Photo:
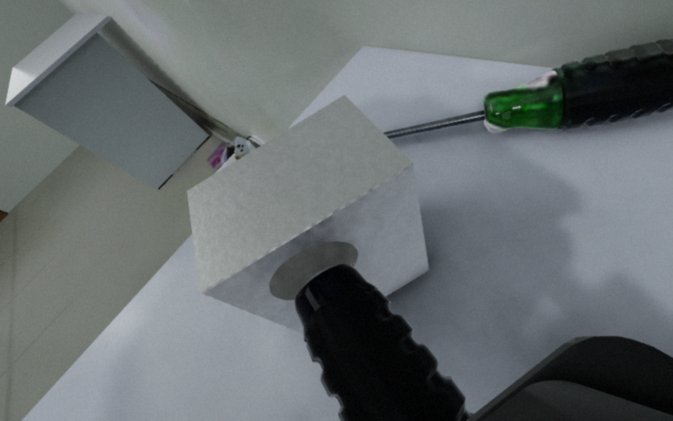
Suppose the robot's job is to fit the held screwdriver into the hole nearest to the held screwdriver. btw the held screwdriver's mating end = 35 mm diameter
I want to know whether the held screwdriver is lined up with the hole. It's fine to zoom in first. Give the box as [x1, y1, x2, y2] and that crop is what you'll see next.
[180, 160, 440, 420]
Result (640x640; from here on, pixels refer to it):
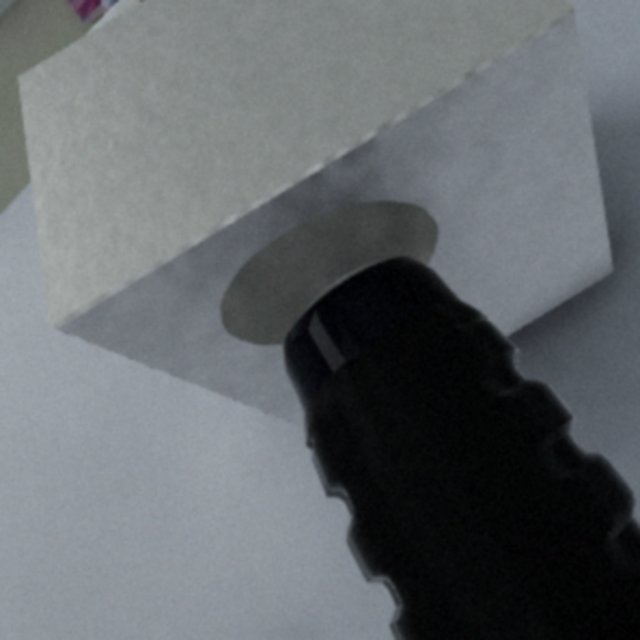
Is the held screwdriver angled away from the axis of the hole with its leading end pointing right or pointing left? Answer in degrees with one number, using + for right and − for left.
-8
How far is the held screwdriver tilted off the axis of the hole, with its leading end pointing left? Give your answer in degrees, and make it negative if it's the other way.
8
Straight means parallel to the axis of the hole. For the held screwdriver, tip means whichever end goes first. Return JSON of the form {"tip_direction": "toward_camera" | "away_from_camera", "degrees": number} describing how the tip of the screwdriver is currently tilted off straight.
{"tip_direction": "toward_camera", "degrees": 7}
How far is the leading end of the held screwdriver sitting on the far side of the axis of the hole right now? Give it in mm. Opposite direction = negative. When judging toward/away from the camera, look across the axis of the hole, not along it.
-4
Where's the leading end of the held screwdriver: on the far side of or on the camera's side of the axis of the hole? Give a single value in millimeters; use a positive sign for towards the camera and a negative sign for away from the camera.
4
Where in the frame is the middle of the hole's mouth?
(335,278)
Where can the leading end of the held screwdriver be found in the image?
(343,293)
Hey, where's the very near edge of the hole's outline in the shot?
(308,219)
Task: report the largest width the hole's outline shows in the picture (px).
236 px
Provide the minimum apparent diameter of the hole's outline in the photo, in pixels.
113 px
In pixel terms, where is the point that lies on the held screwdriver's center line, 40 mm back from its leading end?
(502,538)
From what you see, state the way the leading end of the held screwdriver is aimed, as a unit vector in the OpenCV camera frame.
[-0.55, -0.68, 0.48]
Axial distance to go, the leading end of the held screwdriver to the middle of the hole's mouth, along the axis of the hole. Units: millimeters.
5 mm
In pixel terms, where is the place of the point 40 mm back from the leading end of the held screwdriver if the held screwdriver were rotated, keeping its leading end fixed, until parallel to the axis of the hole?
(464,561)
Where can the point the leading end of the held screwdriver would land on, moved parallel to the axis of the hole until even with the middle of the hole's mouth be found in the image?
(332,268)
